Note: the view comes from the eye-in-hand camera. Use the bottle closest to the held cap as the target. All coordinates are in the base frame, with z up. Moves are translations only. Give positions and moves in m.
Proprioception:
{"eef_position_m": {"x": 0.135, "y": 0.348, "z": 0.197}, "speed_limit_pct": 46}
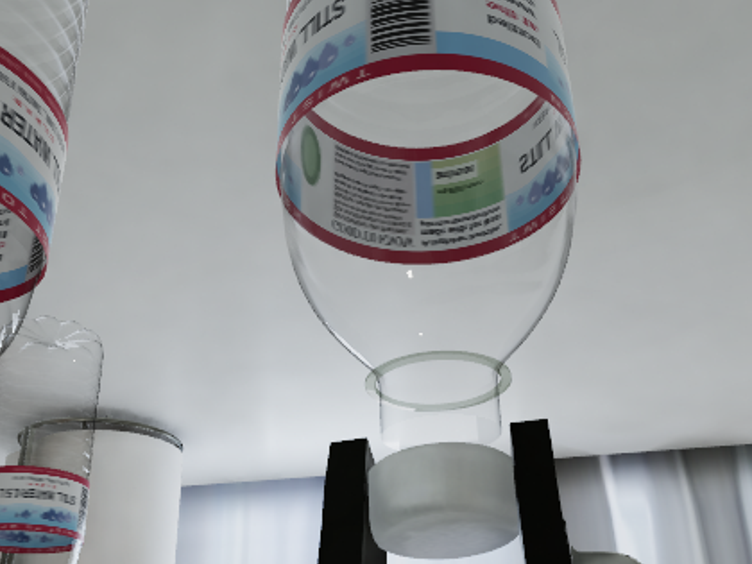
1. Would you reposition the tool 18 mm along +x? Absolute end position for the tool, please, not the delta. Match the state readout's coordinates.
{"x": 0.153, "y": 0.348, "z": 0.197}
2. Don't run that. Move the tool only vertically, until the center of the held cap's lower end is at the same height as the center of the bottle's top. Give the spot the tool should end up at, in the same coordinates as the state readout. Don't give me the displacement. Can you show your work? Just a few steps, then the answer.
Now at {"x": 0.135, "y": 0.348, "z": 0.197}
Move by {"x": 0.000, "y": 0.000, "z": -0.007}
x: 0.135 + 0.000 = 0.135
y: 0.348 + 0.000 = 0.348
z: 0.197 - 0.007 = 0.190
Answer: {"x": 0.135, "y": 0.348, "z": 0.190}
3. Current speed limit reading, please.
46%
